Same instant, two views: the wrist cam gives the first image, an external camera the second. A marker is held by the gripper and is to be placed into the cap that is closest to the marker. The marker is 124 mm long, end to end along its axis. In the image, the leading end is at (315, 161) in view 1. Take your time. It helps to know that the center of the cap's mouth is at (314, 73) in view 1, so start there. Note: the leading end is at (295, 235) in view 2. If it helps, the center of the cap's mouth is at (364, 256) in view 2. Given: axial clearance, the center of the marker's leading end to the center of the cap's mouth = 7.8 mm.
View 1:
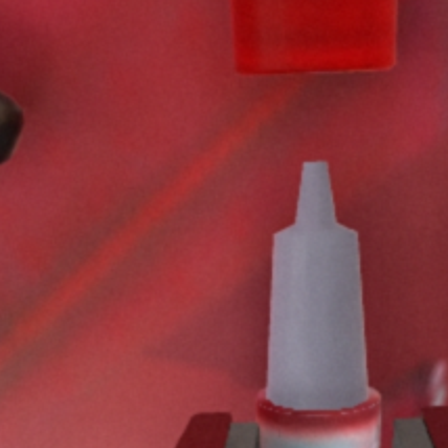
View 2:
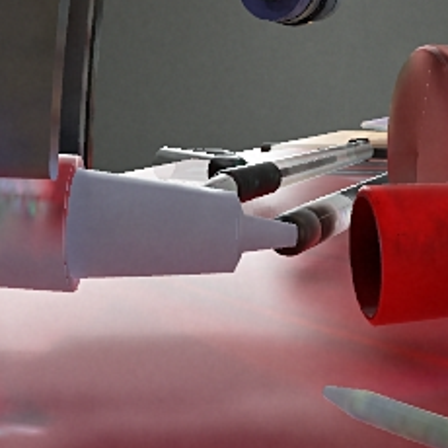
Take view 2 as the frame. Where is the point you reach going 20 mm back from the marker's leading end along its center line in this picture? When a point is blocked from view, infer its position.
(115, 226)

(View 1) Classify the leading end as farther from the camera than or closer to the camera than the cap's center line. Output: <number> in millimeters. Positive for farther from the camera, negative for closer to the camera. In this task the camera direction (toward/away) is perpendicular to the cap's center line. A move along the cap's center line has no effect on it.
-2.8

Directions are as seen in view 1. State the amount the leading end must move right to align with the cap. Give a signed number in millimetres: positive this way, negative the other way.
0.1

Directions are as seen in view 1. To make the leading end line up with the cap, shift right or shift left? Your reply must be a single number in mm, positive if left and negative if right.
-0.1

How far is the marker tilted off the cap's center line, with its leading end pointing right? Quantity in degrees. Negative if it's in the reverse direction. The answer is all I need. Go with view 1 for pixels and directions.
1

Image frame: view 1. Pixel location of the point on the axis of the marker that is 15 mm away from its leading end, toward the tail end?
(315, 312)

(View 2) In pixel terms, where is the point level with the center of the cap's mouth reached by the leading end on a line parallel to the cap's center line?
(362, 231)

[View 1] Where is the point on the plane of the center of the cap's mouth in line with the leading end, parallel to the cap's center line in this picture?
(313, 73)

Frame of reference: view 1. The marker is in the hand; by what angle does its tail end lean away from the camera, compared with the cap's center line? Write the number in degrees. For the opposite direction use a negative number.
-5

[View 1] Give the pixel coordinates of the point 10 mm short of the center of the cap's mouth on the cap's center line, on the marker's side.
(316, 182)
